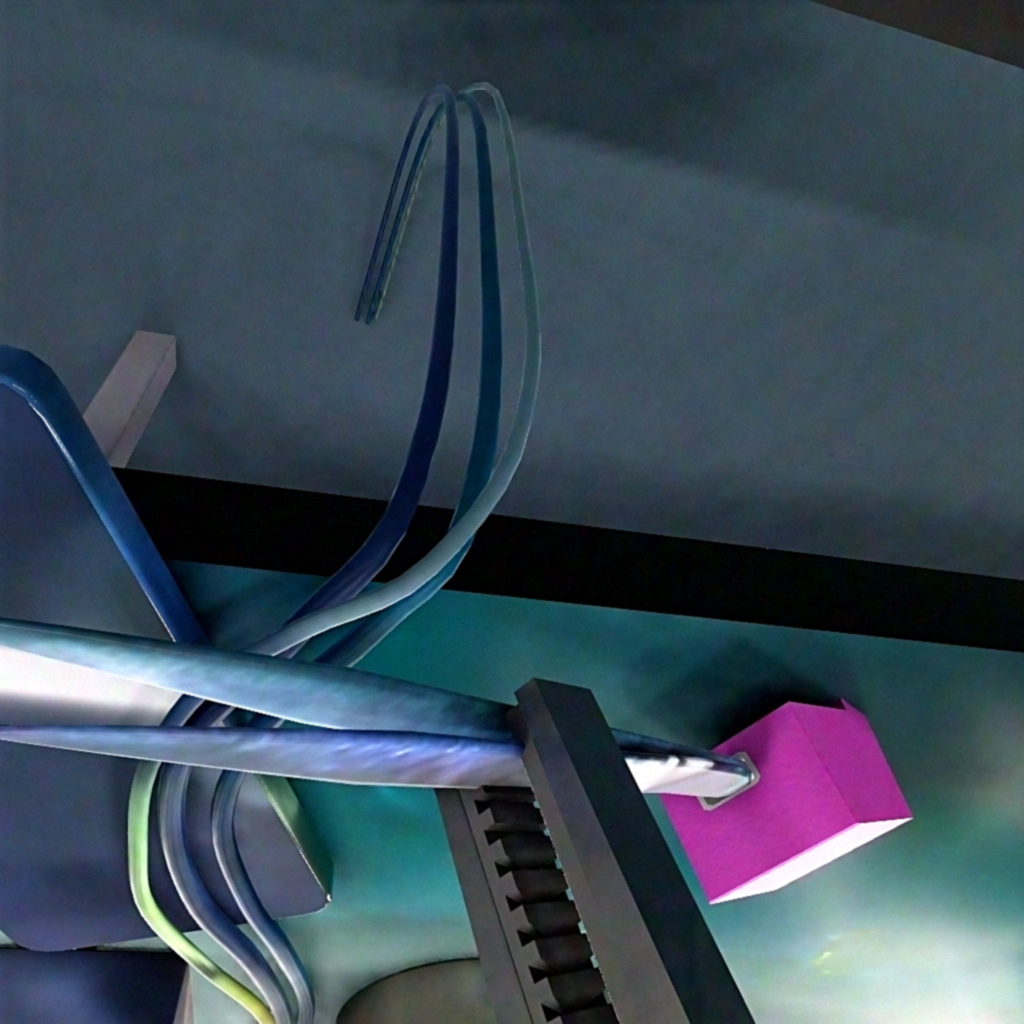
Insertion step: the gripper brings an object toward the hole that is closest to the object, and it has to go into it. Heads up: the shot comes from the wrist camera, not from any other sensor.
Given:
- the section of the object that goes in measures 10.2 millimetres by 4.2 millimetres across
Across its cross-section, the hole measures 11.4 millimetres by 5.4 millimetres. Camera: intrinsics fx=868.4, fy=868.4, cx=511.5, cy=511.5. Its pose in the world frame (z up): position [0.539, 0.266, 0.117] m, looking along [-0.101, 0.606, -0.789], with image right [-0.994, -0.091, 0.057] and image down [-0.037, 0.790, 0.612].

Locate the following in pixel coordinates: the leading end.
(736, 780)
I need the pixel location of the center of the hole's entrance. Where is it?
(724, 781)
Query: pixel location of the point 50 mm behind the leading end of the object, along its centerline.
(569, 757)
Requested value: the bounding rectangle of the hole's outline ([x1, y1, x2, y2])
[695, 753, 755, 808]
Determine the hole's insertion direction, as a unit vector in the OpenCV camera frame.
[0.65, 0.22, 0.73]
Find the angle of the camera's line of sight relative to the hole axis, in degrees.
27°
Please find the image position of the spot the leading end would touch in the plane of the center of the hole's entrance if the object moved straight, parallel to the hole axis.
(746, 780)
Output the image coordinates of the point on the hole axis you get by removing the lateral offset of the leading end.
(714, 781)
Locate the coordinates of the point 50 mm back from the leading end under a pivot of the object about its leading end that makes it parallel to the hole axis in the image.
(572, 781)
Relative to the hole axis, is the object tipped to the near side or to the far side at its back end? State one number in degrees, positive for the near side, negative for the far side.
-1
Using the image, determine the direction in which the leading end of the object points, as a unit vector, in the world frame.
[-0.73, 0.59, -0.34]
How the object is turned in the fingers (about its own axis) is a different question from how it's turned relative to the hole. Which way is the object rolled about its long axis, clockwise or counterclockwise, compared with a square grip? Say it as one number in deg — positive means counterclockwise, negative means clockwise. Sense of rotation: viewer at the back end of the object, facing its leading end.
2
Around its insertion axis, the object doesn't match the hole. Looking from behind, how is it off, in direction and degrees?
Counter-clockwise by 3°
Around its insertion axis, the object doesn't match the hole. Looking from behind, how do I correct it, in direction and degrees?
Clockwise by 3°
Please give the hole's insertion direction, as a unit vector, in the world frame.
[-0.73, 0.56, -0.40]
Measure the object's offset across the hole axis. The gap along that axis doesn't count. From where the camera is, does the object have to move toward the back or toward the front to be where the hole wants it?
back
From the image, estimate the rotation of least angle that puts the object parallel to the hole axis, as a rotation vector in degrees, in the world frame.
[-3, -3, 1]
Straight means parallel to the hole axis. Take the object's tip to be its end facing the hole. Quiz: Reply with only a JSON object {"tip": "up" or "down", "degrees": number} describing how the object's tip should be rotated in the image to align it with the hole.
{"tip": "up", "degrees": 4}
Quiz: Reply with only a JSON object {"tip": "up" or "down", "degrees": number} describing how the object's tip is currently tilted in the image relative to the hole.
{"tip": "down", "degrees": 4}
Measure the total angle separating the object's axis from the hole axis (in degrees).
4°
